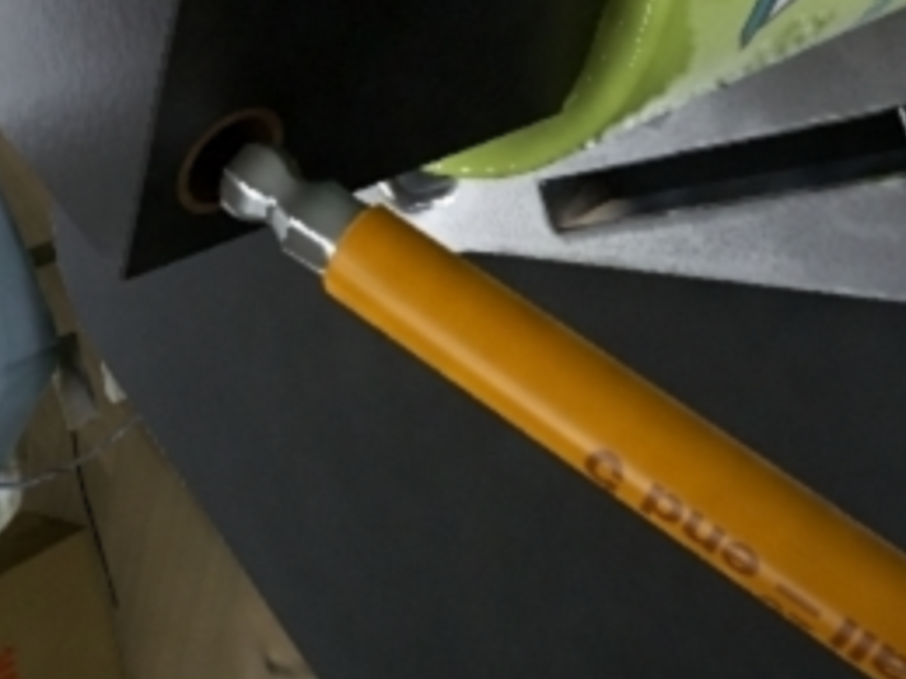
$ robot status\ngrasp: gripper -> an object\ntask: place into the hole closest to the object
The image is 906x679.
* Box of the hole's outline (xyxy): [187, 117, 274, 203]
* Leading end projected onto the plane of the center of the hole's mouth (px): (223, 152)
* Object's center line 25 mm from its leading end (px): (497, 343)
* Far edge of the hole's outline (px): (252, 181)
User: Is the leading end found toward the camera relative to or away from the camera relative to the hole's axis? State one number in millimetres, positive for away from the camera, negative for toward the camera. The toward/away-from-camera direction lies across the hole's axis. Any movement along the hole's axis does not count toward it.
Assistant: -1.6
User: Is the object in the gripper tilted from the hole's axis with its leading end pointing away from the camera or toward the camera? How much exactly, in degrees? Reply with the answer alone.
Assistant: Toward, 14.6°
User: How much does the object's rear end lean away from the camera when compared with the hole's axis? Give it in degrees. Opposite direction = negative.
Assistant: 14.6
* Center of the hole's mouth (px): (231, 160)
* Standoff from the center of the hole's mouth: 2.0 mm
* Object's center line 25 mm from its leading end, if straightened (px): (442, 379)
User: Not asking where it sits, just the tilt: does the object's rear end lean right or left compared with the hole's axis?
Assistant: Right
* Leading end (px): (237, 166)
